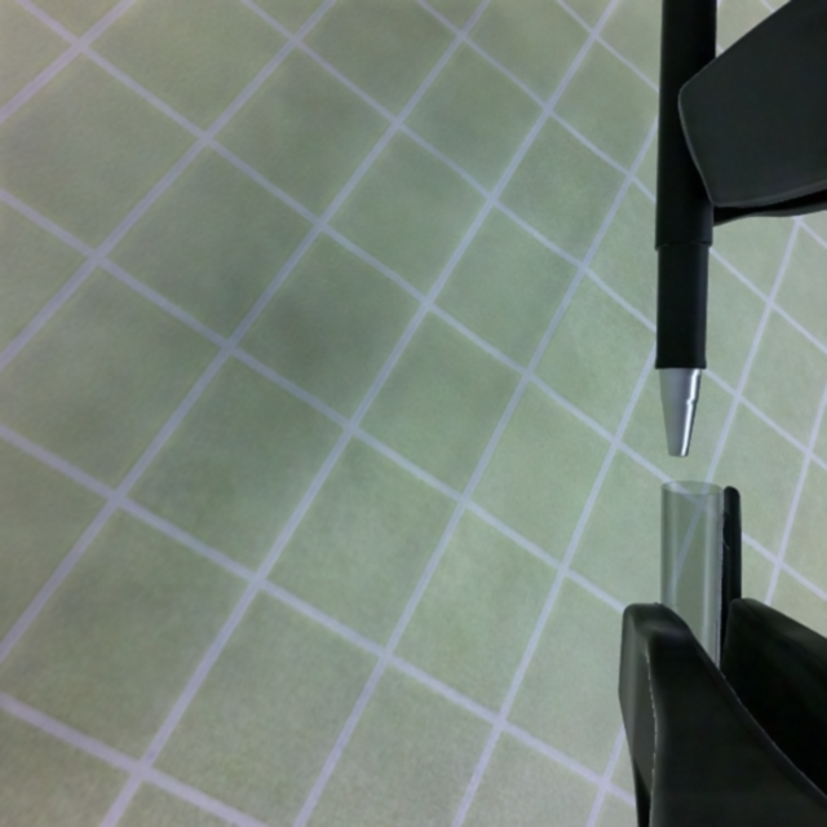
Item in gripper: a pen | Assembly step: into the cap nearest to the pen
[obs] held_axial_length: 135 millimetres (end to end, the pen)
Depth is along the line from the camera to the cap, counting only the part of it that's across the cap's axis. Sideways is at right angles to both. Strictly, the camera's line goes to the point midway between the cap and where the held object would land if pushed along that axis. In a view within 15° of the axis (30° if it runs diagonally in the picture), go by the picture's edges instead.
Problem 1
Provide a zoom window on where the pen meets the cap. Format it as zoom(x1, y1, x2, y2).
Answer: zoom(540, 290, 800, 550)
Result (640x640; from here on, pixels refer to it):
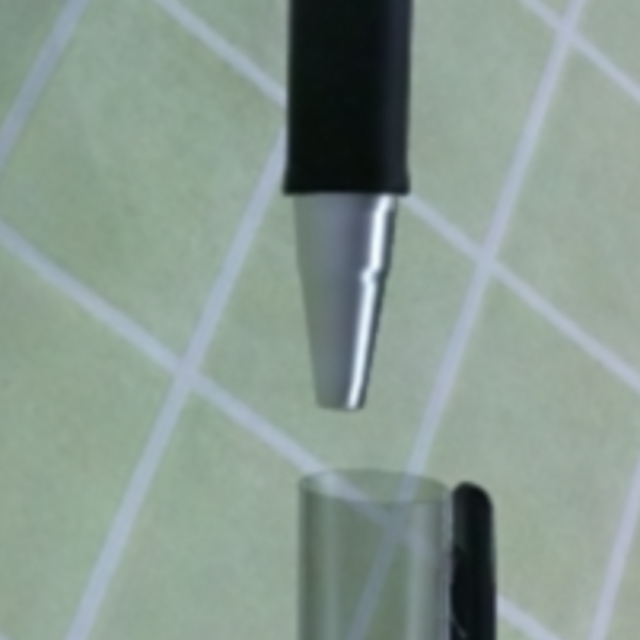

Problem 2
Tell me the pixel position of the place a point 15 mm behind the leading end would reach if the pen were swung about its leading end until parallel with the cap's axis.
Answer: [342, 201]

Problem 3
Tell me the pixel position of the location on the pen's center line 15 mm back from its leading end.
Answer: [345, 201]

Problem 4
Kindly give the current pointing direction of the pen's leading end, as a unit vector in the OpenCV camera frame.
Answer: [-0.01, 1.00, 0.03]

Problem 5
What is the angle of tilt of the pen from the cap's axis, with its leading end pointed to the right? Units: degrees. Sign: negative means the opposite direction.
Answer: -1

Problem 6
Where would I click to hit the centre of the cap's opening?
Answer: [373, 485]

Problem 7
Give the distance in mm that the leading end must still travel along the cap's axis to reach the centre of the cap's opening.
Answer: 4.6 mm

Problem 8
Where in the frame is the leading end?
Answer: [339, 409]

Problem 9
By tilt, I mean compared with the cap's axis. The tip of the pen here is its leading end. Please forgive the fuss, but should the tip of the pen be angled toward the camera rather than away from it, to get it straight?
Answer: No

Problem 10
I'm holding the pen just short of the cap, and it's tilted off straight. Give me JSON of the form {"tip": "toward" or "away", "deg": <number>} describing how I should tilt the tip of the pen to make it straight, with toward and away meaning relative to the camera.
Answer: {"tip": "away", "deg": 6}

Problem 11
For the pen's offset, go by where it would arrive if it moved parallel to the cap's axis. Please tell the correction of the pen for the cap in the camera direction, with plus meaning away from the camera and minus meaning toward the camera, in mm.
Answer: -3.9 mm

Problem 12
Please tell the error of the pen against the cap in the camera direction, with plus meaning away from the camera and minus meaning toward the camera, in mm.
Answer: +3.9 mm

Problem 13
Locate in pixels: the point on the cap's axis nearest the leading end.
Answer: [374, 421]
